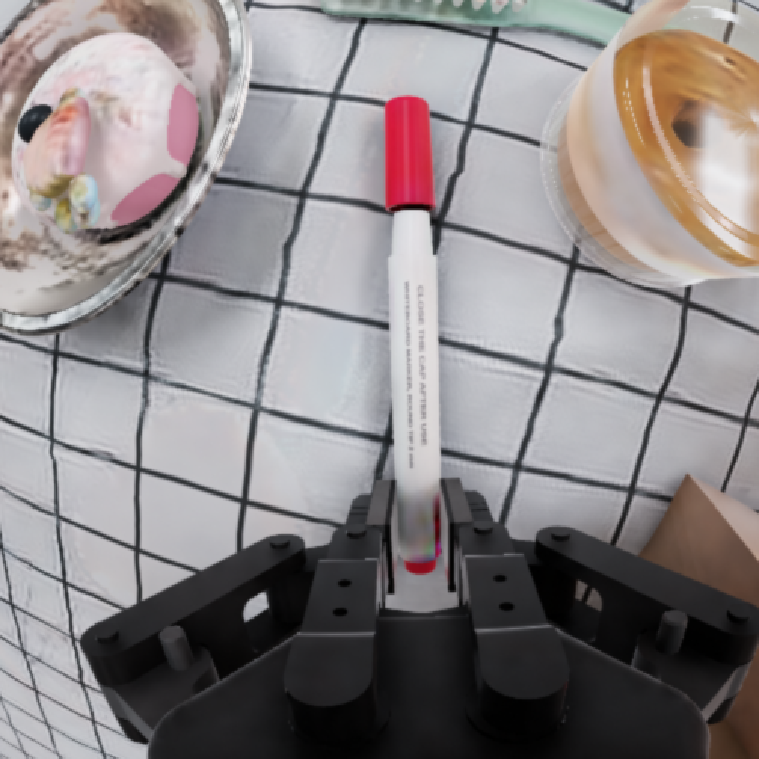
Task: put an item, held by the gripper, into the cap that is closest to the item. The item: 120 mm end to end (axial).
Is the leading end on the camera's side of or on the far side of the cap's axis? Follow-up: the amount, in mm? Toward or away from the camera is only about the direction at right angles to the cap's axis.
Can't tell exactly from this view: probably between 4.0 mm to the camera's side and 6.0 mm to the far side. I'd look again from closer, or from another side.
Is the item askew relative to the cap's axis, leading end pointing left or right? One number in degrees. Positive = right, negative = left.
1
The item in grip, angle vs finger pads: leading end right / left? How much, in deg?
0°
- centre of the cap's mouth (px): [410, 208]
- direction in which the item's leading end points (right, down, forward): [-0.02, -0.98, -0.18]
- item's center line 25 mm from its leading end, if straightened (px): [414, 291]
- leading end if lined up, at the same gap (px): [410, 214]
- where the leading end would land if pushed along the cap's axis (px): [411, 207]
